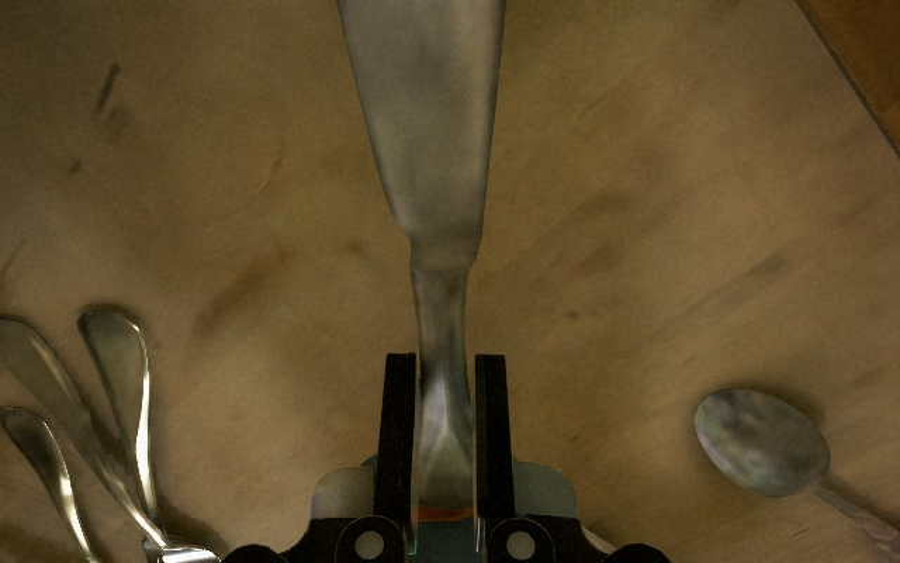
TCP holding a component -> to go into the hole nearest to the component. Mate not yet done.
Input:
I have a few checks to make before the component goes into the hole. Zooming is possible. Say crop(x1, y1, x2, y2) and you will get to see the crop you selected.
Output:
crop(310, 253, 620, 563)
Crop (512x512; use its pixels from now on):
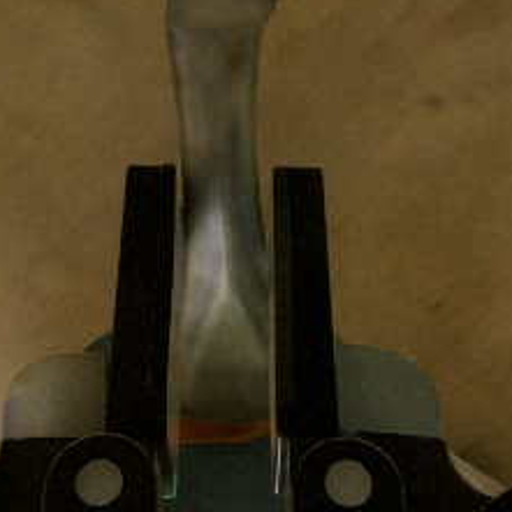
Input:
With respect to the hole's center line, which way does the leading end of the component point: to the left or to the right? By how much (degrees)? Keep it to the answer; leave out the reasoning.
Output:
Right, 1°
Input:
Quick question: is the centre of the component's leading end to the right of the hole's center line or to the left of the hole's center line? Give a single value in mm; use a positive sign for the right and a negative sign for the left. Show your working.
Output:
Leading end at (234, 417), hole at (181, 420)
Gap along the axis ≈ 0.4 mm
Pushed straight in, it lands at (234, 418)
Its miss has a component of 53.1 px to the right
Scale that way ≈ 5.16 px/mm
Offset = 53.1 / 5.16 = 10.3 mm
Answer: 10.3
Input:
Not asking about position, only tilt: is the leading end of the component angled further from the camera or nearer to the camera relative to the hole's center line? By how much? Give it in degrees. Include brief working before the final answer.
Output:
Leading end at (234, 417)
50 mm back along its center line: (227, 296)
If it were straight, that would be at (226, 234)
The difference has a component of 55.7 px nearer to the camera
At about 4.62 px/mm, that's 55.7 / 4.62 = 12.1 mm
Its tail end leans asin(12.1 / 50) = 14° that way, so its leading end points further from the camera
Answer: Further, 14°
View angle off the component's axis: 21°
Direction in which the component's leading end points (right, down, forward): [0.03, 0.64, 0.77]
